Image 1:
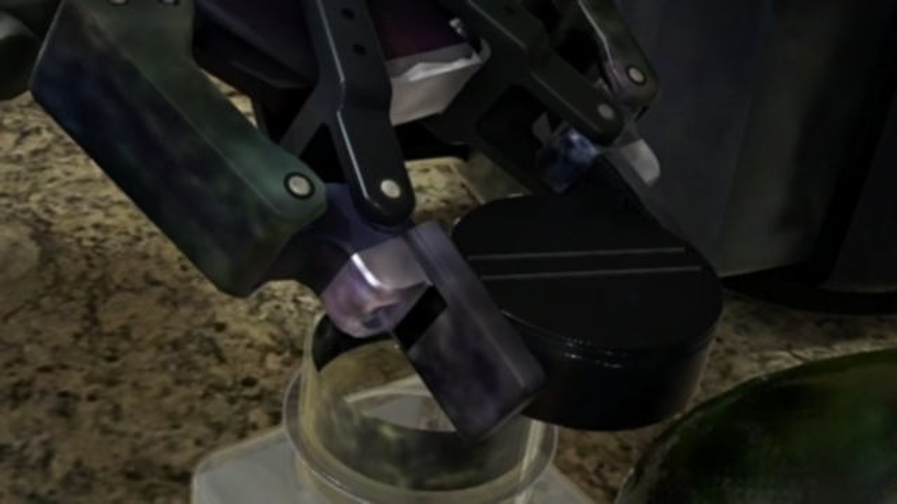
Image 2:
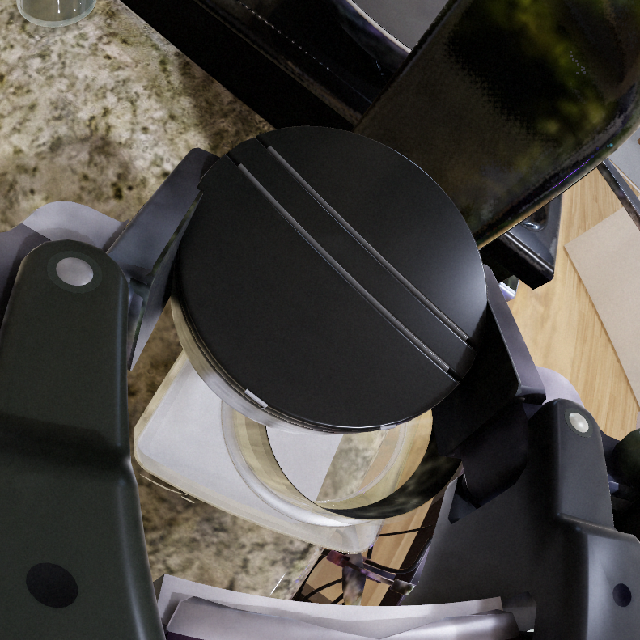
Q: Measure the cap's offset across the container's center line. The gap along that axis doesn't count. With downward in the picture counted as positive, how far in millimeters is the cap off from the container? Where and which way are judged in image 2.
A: -26.8 mm
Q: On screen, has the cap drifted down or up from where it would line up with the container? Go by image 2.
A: Up
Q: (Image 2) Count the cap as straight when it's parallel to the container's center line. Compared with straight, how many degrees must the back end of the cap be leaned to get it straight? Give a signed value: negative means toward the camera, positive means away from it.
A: +2°
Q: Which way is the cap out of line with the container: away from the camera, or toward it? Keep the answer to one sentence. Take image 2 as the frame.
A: It is out of line toward the camera.
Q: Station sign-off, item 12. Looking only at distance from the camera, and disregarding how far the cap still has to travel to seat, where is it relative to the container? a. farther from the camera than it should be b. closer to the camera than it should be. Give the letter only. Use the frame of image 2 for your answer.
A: b
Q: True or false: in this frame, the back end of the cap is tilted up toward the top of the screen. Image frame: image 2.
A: True
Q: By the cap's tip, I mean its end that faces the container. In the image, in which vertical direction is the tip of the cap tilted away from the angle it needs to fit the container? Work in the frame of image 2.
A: Down
